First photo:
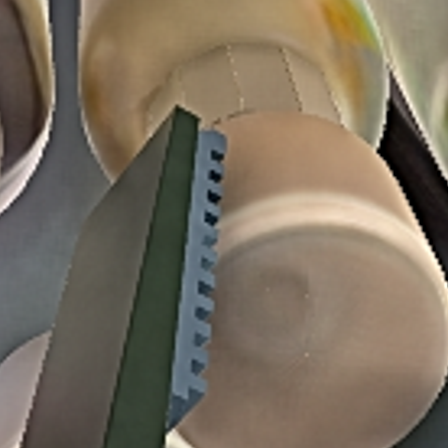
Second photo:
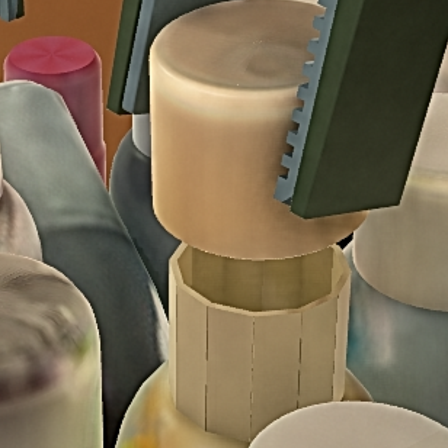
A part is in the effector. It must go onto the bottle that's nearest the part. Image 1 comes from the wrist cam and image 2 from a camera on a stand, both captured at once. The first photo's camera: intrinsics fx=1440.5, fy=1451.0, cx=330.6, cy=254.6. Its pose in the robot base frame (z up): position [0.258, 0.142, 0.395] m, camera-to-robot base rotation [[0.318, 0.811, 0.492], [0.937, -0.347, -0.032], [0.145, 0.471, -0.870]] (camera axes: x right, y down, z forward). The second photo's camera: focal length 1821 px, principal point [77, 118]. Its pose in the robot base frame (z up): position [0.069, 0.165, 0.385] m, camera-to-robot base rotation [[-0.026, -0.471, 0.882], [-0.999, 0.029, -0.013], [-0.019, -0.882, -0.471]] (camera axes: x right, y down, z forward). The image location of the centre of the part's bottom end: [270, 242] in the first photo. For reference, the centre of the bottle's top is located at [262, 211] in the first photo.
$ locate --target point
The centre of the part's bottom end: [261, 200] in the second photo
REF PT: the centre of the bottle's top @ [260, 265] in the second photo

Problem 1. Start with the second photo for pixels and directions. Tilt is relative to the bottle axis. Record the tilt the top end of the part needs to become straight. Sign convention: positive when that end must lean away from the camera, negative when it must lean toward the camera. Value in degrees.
2°
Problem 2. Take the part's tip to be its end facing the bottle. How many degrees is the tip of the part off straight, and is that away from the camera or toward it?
2°, away from the camera
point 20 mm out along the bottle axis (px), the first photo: [277, 275]
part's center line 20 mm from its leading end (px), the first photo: [292, 308]
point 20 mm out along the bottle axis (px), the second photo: [263, 173]
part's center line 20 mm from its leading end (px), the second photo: [259, 104]
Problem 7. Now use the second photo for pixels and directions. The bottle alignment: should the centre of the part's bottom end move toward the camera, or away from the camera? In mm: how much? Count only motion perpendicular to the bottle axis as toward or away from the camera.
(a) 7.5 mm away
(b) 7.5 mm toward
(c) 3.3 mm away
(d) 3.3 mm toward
c
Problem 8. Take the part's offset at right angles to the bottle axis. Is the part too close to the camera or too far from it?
Too close
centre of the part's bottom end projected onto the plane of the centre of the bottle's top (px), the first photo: [258, 192]
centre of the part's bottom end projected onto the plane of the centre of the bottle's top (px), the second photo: [259, 275]
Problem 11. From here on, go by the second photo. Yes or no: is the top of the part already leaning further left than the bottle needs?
yes
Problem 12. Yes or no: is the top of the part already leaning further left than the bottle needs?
yes
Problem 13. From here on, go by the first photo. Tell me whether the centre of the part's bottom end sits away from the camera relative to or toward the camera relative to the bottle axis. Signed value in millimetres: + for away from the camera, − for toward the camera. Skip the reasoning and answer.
-3.3
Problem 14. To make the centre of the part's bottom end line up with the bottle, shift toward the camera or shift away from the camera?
away
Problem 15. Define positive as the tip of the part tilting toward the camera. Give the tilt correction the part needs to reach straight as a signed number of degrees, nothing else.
2
